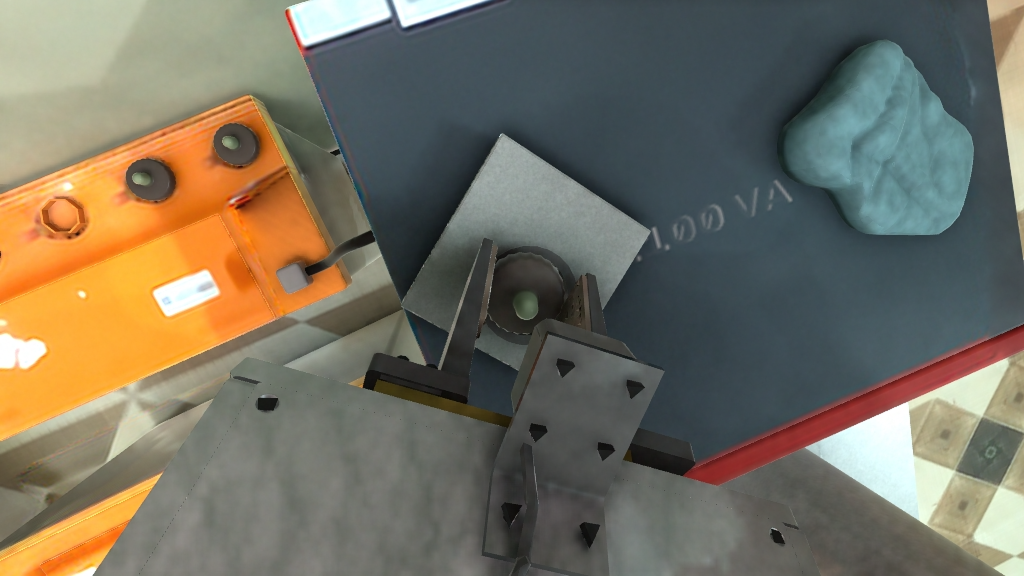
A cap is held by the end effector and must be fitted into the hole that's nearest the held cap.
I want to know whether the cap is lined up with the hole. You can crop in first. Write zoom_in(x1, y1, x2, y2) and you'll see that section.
zoom_in(440, 200, 600, 360)
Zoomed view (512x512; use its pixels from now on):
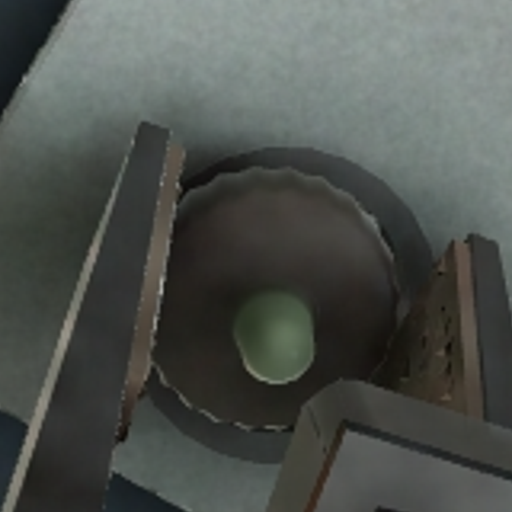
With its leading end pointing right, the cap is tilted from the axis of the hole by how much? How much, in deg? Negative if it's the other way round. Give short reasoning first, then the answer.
Leading end at [264, 289]
20 mm back along its center line: [276, 343]
If it were straight, that would be at [291, 313]
The difference has a component of 13.9 px left
At about 7.83 px/mm, that's 13.9 / 7.83 = 1.8 mm
Its tail end leans asin(1.8 / 20) = 5° that way, so its leading end points right
Answer: 5
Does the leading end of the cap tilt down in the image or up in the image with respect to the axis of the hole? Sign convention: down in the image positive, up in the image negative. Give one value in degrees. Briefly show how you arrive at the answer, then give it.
Leading end at [264, 289]
20 mm back along its center line: [276, 343]
If it were straight, that would be at [291, 313]
The difference has a component of 29.9 px down in the image
At about 7.82 px/mm, that's 29.9 / 7.82 = 3.8 mm
Its tail end leans asin(3.8 / 20) = 11° that way, so its leading end points up in the image
Answer: -11
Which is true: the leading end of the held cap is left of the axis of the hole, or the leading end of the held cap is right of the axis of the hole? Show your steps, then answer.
Leading end at [264, 289], hole at [283, 308]
Gap along the axis ≈ 4.7 mm
Pushed straight in, it lands at [259, 284]
Its miss has a component of 24.2 px left
Scale that way ≈ 6.96 px/mm
Offset = 24.2 / 6.96 = 3.5 mm
Answer: left
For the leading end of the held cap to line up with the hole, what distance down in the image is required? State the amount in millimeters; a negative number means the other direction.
3.5
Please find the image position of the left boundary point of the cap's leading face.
[134, 288]
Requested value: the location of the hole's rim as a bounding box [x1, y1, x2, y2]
[155, 179, 408, 433]
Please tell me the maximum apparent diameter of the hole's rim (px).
259 px
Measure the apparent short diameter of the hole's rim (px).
250 px
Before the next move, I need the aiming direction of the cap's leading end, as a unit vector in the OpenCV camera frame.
[-0.05, -0.34, 0.94]
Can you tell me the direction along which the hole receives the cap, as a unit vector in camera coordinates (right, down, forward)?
[-0.14, -0.15, 0.98]
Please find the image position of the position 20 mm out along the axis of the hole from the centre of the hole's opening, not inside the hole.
[311, 333]
